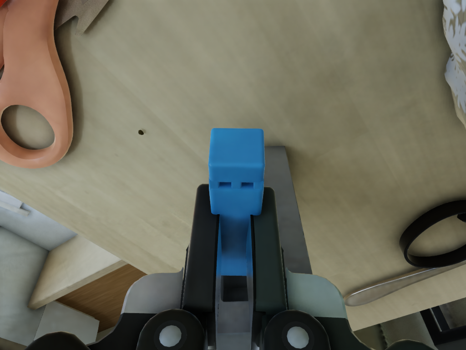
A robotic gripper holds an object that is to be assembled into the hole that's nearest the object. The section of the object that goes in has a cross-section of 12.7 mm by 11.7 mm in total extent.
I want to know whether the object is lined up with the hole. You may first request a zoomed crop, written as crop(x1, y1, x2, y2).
crop(80, 110, 310, 340)
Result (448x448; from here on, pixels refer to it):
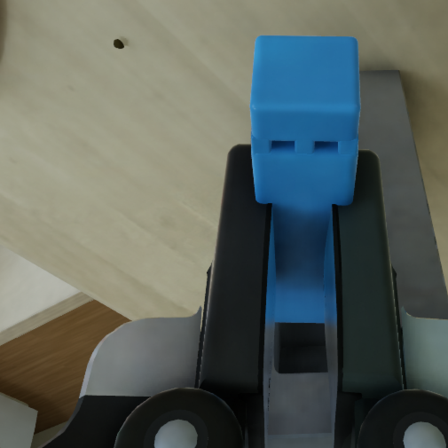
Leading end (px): [303, 294]
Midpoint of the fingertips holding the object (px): [304, 193]
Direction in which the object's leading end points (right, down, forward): [0.00, 0.60, 0.80]
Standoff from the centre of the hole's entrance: 13 mm
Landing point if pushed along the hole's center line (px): [303, 332]
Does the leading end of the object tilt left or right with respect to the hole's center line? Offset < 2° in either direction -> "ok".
ok
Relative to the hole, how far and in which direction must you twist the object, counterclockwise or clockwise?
Twist it 3° counterclockwise.
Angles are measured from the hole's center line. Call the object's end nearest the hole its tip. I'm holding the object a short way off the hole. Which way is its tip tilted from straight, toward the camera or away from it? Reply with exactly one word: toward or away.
away
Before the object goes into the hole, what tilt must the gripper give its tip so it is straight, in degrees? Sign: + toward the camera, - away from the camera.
+10°
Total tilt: 10°
